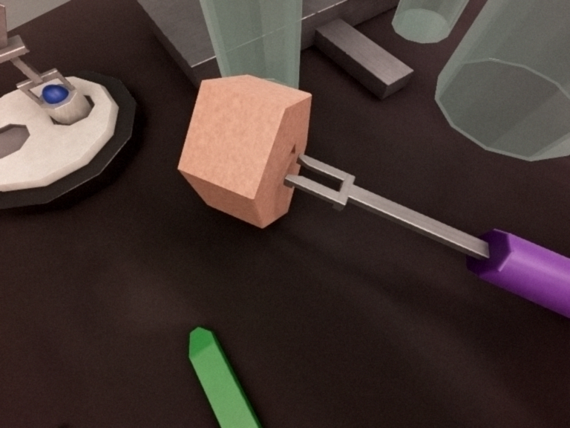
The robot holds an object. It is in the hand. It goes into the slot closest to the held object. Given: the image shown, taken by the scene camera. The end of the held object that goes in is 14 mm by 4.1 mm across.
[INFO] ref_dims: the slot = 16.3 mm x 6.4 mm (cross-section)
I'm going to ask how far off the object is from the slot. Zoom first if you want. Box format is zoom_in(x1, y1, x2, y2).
zoom_in(250, 60, 450, 260)
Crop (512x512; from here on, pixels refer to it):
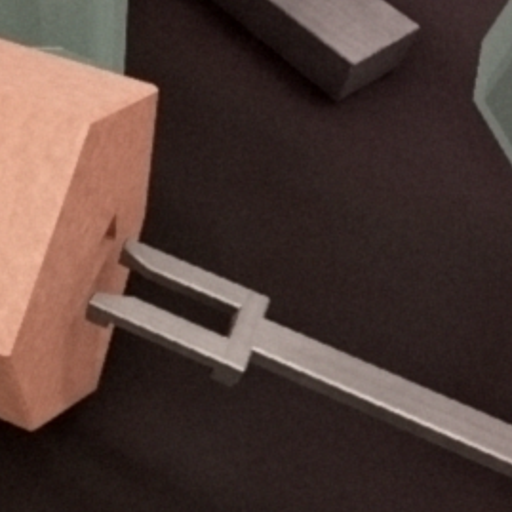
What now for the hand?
Swing the object's tail end 3 deg up in the image and 4 deg towards the camera, pivoting on its leading end. Roll it 12 deg counterclockwise, as seen from its tail end. Then slide it straight in.
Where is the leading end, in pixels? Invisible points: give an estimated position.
[105, 277]
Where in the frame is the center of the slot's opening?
[93, 269]
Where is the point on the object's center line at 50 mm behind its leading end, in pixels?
[452, 428]
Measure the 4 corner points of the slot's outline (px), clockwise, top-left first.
[116, 211], [115, 239], [69, 326], [67, 302]
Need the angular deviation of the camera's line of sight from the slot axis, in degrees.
76 deg
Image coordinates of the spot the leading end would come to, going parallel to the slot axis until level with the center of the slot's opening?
[91, 271]
